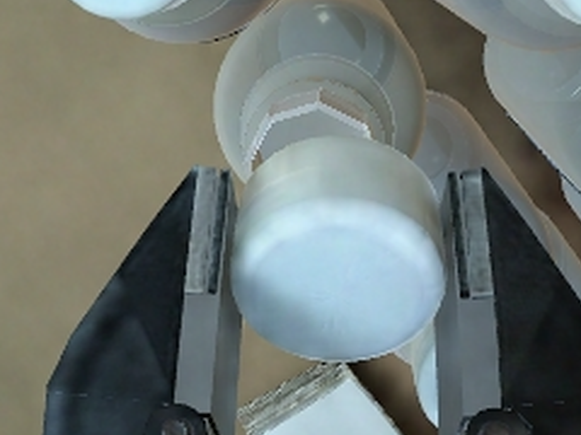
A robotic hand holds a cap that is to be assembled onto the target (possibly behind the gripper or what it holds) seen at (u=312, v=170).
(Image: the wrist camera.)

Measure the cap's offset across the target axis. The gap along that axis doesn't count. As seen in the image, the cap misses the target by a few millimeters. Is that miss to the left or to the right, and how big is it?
To the right, 5 mm
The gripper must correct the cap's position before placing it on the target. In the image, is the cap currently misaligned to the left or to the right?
To the right
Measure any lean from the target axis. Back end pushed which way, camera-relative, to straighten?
Toward the camera.
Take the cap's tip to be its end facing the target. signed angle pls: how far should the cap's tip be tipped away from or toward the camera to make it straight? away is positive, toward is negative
+19°
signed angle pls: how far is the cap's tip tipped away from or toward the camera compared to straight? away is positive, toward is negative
-19°
